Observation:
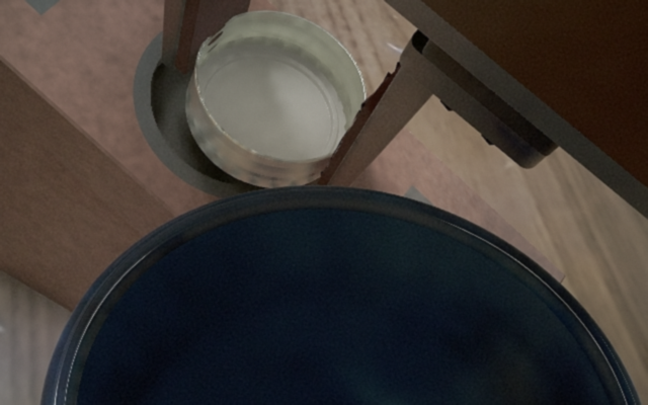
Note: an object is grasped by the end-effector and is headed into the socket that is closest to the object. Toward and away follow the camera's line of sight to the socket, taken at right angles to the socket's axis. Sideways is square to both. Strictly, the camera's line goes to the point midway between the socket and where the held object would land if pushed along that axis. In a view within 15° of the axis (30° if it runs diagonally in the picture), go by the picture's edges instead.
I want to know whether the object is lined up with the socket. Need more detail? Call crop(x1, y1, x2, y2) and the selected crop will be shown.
crop(40, 0, 440, 400)
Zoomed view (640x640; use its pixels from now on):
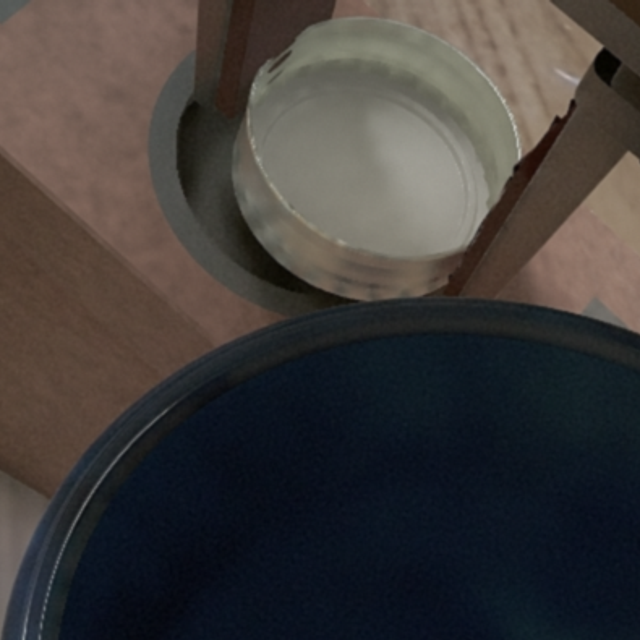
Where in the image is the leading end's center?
(362, 185)
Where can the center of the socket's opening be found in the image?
(312, 167)
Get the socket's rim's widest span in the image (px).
279 px
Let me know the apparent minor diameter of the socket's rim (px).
234 px
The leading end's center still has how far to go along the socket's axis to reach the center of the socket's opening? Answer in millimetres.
3.6 mm
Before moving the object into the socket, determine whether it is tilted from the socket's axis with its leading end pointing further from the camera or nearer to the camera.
nearer
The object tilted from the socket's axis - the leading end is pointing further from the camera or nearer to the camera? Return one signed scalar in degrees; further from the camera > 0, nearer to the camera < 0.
-2
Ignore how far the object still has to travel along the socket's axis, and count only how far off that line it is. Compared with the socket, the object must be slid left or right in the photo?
Left
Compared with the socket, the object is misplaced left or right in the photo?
Right
